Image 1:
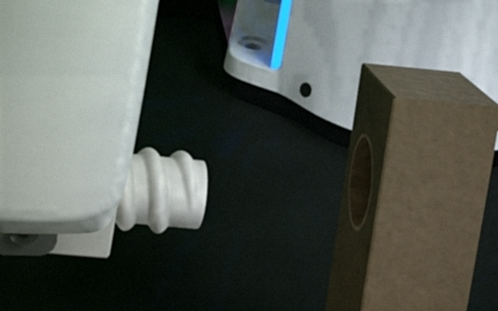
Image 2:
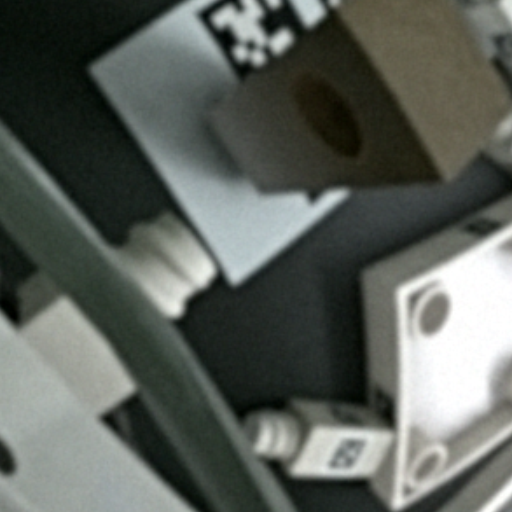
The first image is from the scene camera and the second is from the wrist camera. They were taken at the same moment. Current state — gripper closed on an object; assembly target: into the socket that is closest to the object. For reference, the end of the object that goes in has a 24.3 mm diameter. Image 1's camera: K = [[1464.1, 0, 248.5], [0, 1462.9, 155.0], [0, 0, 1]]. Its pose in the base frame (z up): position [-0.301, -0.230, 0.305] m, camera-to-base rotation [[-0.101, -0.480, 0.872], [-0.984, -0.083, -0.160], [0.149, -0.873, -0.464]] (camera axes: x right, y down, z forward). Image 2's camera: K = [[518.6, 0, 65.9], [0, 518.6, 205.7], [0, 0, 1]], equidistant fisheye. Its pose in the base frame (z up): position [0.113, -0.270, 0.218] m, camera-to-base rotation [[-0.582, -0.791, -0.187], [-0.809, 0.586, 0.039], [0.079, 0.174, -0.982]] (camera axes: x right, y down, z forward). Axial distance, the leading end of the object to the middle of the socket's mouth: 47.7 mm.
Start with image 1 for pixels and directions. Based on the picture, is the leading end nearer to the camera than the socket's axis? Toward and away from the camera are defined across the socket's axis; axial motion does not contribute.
yes
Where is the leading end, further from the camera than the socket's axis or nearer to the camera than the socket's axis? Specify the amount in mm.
3.0 mm nearer
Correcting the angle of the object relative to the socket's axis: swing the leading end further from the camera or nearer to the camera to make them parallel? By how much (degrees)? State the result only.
2.9° nearer
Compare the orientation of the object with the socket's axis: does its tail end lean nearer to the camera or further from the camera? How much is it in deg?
2.9° nearer
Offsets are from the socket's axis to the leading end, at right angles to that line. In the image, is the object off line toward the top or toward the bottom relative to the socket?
Toward the bottom
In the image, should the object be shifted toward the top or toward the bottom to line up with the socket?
Toward the top
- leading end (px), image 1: (200, 194)
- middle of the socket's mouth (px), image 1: (360, 182)
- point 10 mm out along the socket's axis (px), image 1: (327, 179)
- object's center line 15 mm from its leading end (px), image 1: (149, 190)
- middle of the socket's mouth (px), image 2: (326, 116)
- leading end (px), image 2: (190, 242)
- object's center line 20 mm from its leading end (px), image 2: (129, 291)
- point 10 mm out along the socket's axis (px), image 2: (300, 138)
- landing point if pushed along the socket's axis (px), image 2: (327, 135)
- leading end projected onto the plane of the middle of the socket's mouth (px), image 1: (360, 207)
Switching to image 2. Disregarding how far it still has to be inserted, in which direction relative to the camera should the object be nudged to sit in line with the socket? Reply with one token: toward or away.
toward
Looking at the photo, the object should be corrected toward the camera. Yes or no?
Yes
